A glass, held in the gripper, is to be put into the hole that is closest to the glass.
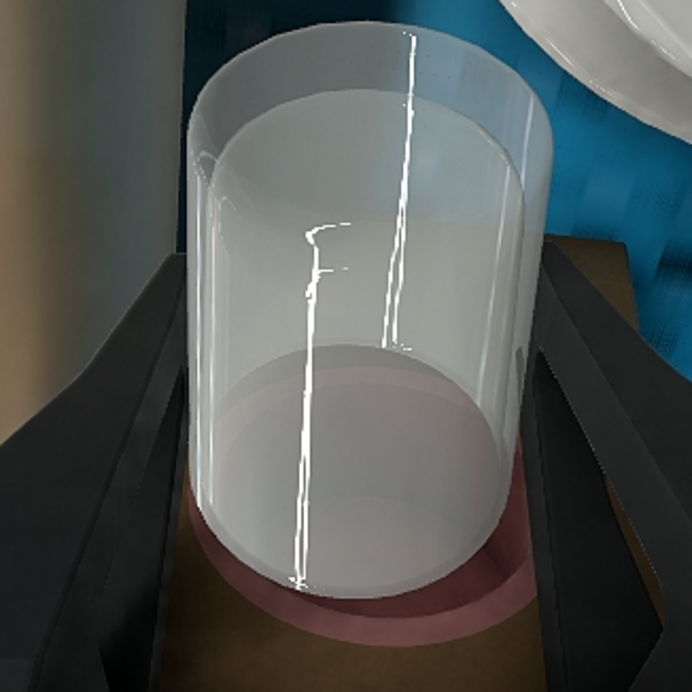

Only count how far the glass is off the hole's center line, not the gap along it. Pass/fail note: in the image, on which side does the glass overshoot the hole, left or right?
Left
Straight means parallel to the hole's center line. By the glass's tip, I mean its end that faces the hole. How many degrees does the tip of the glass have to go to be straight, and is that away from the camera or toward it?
9.9°, toward the camera
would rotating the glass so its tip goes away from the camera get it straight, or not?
no
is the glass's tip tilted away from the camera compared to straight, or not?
yes
